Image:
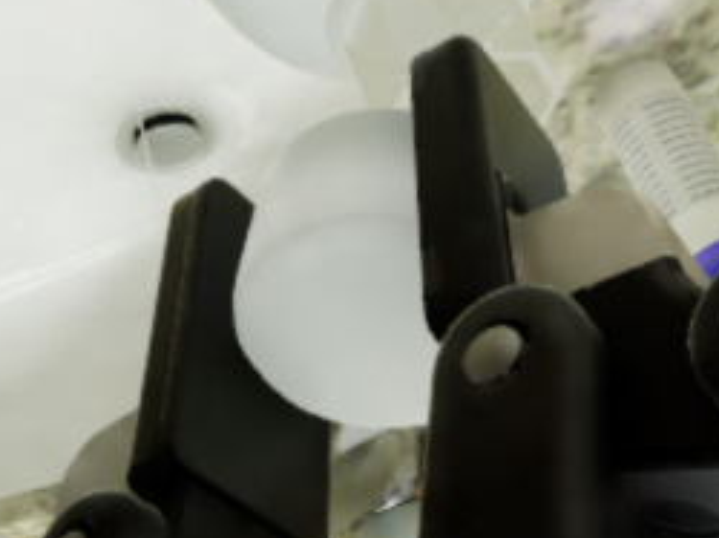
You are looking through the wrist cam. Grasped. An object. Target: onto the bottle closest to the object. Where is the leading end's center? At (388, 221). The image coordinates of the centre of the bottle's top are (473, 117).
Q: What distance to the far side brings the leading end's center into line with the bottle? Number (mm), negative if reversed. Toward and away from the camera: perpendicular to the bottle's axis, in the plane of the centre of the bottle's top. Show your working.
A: Leading end at (388, 221), bottle at (473, 117)
Gap along the axis ≈ 14.3 mm
Pushed straight on, it lands at (355, 126)
Its miss has a component of 34.8 px to the near side
Scale that way ≈ 5.12 px/mm
Offset = 34.8 / 5.12 = 6.8 mm
=> 6.8
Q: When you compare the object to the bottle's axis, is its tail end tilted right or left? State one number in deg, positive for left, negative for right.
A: 13
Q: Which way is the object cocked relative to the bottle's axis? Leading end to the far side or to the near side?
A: far side
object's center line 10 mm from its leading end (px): (381, 277)
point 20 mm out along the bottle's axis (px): (528, 248)
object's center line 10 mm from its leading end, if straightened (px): (413, 296)
